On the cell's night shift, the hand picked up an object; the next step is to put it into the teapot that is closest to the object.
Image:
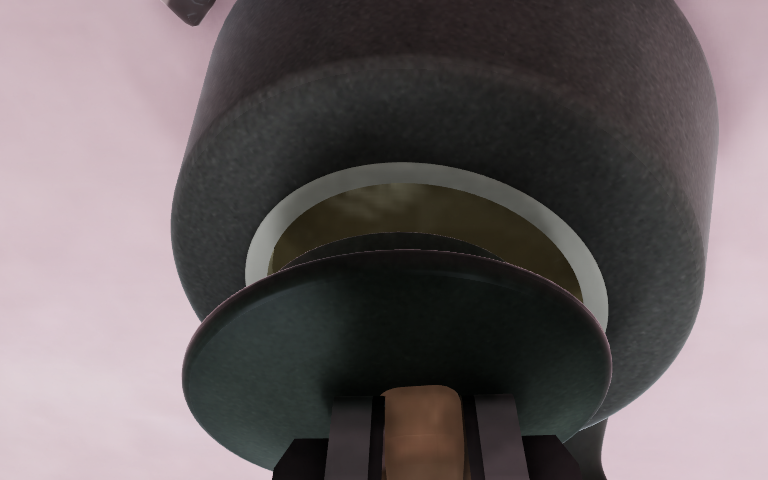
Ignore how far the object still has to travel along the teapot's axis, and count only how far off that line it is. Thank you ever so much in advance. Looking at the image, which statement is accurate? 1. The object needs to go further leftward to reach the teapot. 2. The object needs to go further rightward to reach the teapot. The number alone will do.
2

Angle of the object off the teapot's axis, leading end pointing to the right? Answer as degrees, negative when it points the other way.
-11.6

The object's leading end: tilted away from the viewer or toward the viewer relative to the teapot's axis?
Toward

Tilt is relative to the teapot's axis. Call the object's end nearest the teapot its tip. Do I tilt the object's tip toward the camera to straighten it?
No.

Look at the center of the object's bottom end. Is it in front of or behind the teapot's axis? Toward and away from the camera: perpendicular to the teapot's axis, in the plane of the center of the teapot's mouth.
In front

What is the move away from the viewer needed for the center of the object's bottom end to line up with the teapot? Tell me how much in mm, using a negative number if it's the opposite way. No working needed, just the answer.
4

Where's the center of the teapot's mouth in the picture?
(421, 309)

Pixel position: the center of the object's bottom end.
(394, 321)

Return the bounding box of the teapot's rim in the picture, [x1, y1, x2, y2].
[268, 184, 582, 409]

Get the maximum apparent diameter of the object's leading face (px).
280

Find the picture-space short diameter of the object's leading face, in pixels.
162

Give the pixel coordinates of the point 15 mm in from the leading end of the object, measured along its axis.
(397, 409)

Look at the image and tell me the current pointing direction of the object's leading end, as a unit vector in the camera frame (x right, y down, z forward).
[-0.02, -0.76, 0.65]

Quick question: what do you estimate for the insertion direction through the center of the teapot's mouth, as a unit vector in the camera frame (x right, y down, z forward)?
[0.17, -0.66, 0.73]

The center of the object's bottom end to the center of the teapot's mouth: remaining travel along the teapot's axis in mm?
7 mm

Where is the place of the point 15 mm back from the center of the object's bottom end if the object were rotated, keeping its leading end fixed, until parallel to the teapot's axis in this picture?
(377, 400)

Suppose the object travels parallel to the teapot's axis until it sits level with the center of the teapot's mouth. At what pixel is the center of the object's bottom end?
(401, 288)
